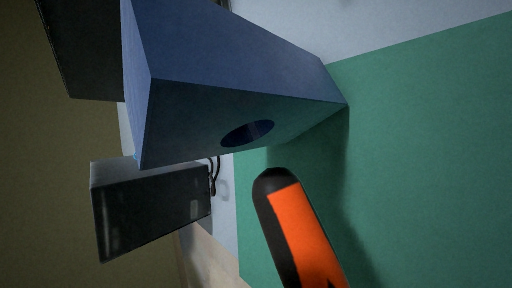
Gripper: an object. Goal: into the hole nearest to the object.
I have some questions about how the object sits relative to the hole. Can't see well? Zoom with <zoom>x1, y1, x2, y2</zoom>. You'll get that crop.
<zoom>110, 28, 370, 288</zoom>
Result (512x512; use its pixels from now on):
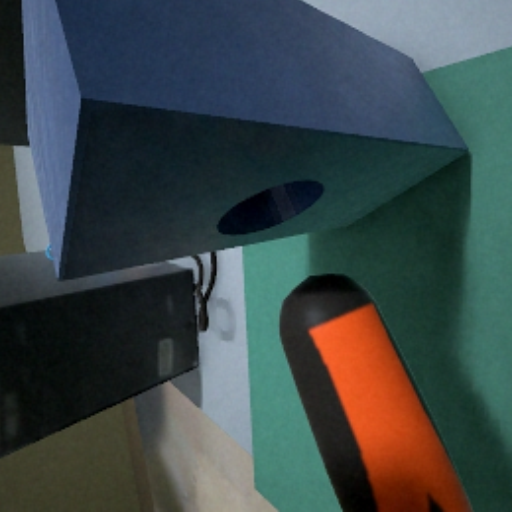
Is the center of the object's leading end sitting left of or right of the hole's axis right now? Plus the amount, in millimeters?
3 mm right
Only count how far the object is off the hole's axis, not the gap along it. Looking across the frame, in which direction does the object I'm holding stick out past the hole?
To the right.
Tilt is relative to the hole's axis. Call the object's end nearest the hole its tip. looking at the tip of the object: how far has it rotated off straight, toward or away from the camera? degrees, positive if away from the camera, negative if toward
+3°
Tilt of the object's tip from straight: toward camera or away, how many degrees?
Away, 3°
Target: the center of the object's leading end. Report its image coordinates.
(309, 276)
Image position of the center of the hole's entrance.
(272, 210)
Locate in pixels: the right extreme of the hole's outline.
(324, 188)
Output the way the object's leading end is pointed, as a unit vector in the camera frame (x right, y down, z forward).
[-0.37, -0.88, 0.30]
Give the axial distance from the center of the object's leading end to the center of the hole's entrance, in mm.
23
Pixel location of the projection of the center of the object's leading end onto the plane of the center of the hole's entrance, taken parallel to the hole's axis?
(280, 207)
